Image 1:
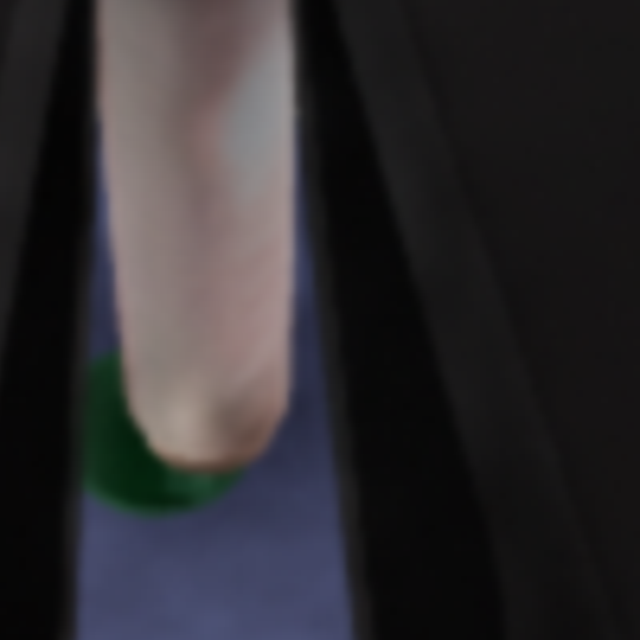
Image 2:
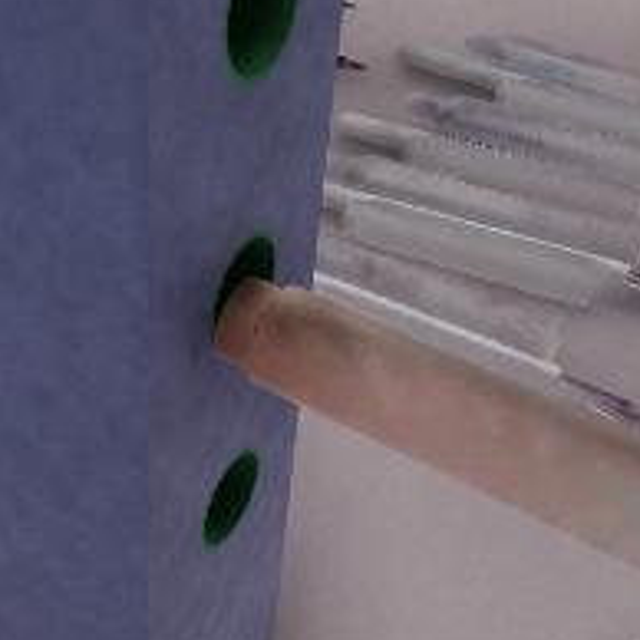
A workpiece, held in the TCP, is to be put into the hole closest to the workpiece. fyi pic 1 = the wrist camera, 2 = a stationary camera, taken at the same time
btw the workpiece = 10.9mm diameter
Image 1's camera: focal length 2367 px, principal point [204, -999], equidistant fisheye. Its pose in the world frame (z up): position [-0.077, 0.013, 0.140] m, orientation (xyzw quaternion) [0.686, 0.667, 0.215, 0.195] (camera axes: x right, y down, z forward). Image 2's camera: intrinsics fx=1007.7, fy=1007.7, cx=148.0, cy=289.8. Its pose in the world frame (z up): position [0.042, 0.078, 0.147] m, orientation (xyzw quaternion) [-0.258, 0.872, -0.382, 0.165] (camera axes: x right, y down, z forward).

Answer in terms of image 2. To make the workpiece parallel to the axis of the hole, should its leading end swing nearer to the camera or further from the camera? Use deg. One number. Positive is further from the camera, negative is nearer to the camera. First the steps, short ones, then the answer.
If it were straight, the workpiece would be seen about 66° from end-on
It's seen about 69° from end-on
Its rear end leans 69 - 66 = 3° further from the camera, so its leading end points nearer to the camera
Answer: 3
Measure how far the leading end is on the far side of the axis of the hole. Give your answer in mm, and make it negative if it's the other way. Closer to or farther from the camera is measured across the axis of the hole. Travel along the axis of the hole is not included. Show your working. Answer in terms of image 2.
Image 2: leading end at [236, 316], hole at [245, 292]
Image 1: leading end at [208, 418], hole at [157, 427]
Let g be the gap along the axis, d the offset away from image 2's camera, and s the offset downward in image 2
s ≈ 2.7 mm
In image 2 it looks 0.1 mm out along the axis: 0.91 g + 0.4 d - 0.01 s = 0.1
In image 1 it looks 3.6 mm across the axis (right is positive): -0.63 d + 0.77 s = 3.6
Solving: g = 1.2 mm, d = -2.4 mm
Answer: -2.4
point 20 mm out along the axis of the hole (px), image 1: [146, 315]
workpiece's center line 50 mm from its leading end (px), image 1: [194, 18]
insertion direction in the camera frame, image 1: [0.02, 0.83, 0.55]
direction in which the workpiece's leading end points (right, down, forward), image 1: [0.02, 0.87, 0.49]
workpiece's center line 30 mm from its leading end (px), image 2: [513, 444]
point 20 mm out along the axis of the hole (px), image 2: [419, 358]
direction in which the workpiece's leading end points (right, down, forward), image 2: [-0.81, -0.38, 0.44]
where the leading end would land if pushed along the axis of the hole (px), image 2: [227, 312]
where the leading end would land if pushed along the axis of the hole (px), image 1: [209, 424]
